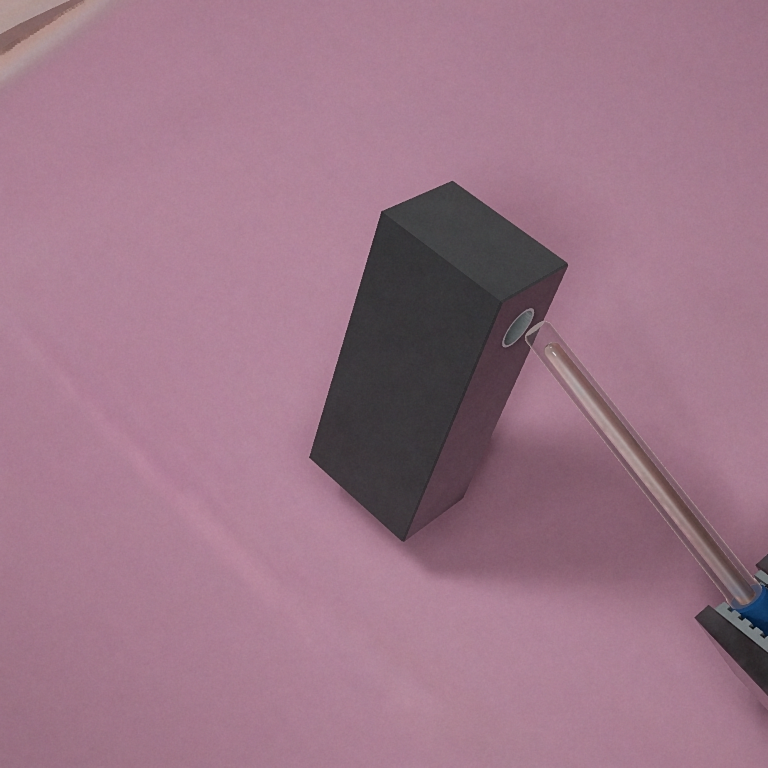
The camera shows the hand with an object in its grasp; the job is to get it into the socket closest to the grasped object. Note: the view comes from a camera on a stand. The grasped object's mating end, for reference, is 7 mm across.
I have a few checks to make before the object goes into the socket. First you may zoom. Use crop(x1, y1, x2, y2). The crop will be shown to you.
crop(460, 210, 660, 410)
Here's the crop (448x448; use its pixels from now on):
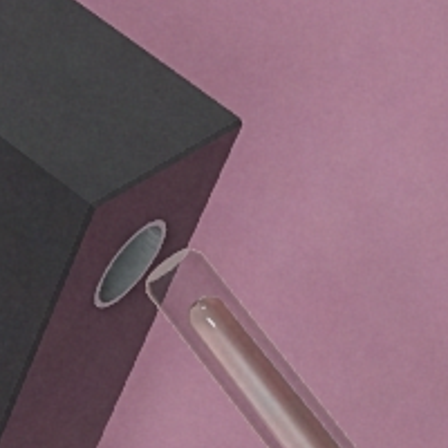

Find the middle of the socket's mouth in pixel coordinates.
(130, 264)

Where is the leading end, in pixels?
(167, 265)

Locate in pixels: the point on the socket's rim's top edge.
(159, 226)

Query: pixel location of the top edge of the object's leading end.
(194, 243)

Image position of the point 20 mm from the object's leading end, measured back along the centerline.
(286, 415)

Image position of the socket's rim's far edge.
(142, 272)

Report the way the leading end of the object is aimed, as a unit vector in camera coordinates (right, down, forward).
[-0.63, -0.76, -0.16]

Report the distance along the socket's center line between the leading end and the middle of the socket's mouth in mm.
5 mm

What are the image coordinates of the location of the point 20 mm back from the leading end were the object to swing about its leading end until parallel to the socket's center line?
(323, 382)

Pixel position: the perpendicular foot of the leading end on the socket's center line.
(169, 293)

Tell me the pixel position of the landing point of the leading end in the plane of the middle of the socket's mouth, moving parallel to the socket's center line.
(128, 234)

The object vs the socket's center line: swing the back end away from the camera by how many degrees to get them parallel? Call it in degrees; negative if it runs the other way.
-30

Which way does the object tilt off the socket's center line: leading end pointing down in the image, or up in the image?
up

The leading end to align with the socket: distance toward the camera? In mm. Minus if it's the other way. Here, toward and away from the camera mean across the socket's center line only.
-6
